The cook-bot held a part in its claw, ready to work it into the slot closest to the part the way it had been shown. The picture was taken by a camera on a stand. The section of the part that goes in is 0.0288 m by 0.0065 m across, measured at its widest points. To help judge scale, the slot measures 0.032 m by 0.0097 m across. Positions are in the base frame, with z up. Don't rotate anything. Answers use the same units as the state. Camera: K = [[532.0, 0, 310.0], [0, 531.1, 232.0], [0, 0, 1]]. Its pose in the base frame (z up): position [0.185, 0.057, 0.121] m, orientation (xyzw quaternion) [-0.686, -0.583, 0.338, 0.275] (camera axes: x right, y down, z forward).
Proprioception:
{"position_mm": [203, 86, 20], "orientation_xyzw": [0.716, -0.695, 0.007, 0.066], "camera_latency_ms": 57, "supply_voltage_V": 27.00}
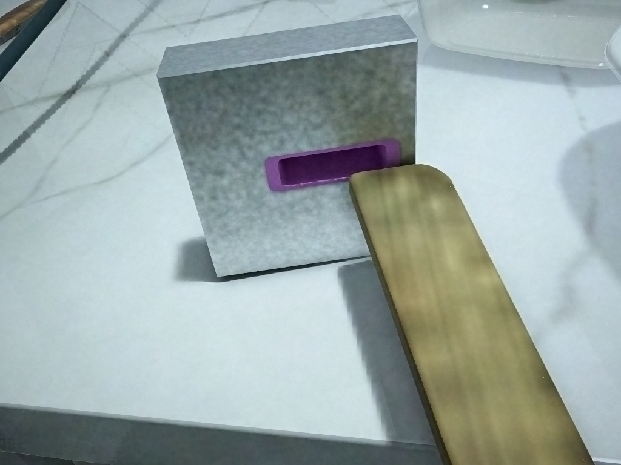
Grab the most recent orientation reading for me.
[0.716, -0.695, 0.007, 0.066]
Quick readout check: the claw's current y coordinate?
86
